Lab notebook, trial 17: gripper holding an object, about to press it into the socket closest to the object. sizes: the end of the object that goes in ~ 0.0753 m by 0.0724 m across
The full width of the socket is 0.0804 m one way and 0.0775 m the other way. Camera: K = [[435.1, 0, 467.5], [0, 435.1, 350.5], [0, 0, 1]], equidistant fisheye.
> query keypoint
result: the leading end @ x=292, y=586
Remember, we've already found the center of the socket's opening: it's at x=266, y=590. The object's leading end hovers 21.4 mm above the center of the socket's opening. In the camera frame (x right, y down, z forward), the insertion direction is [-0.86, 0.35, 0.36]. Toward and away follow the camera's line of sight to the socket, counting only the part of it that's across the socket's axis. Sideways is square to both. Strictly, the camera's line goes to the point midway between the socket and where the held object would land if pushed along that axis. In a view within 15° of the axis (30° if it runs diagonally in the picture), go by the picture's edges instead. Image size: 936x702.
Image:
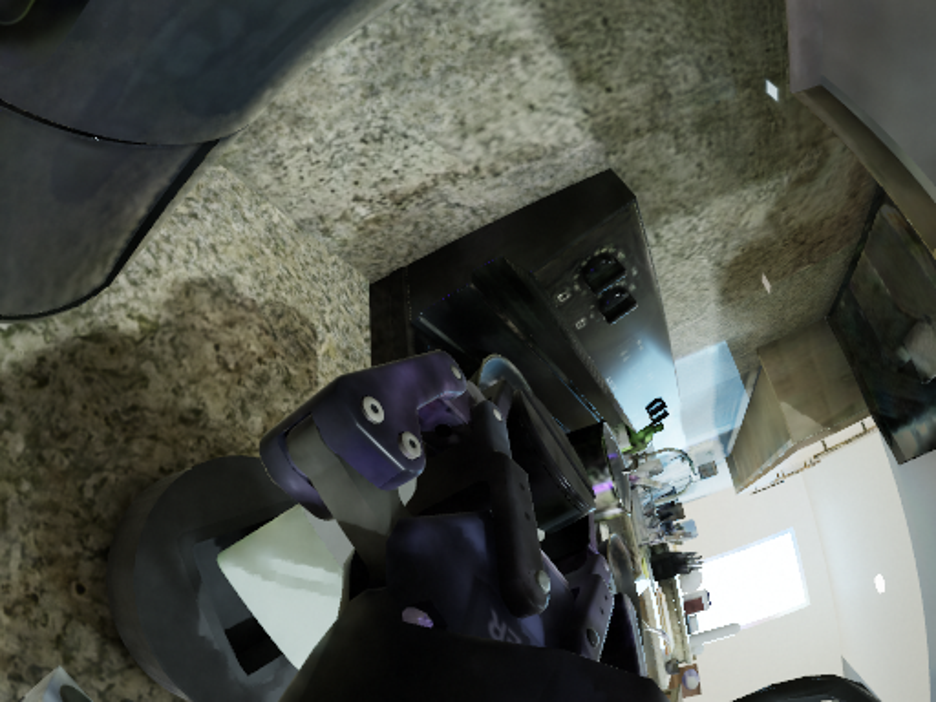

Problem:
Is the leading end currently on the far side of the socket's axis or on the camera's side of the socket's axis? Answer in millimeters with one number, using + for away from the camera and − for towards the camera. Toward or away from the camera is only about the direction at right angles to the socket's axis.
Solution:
3
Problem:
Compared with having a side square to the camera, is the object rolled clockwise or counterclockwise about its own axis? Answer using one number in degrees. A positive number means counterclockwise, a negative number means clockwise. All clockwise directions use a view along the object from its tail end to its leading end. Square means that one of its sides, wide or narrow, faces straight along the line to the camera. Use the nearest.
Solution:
12
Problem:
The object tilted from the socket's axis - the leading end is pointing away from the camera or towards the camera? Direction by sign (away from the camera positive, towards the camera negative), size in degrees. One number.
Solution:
0
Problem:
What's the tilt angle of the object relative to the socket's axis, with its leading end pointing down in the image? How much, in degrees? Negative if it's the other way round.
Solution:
15
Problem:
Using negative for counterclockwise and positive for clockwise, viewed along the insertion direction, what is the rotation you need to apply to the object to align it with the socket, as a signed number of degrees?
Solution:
+8°
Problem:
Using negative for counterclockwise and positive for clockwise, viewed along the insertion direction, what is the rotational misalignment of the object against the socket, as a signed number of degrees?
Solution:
-8°
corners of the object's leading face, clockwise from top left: x=212, y=558, x=290, y=510, x=357, y=605, x=298, y=673
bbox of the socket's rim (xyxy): [189, 511, 331, 677]
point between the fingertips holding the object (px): x=530, y=451
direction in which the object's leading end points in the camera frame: [-0.80, 0.56, 0.22]
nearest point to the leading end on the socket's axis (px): x=288, y=590
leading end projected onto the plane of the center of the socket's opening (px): x=270, y=586
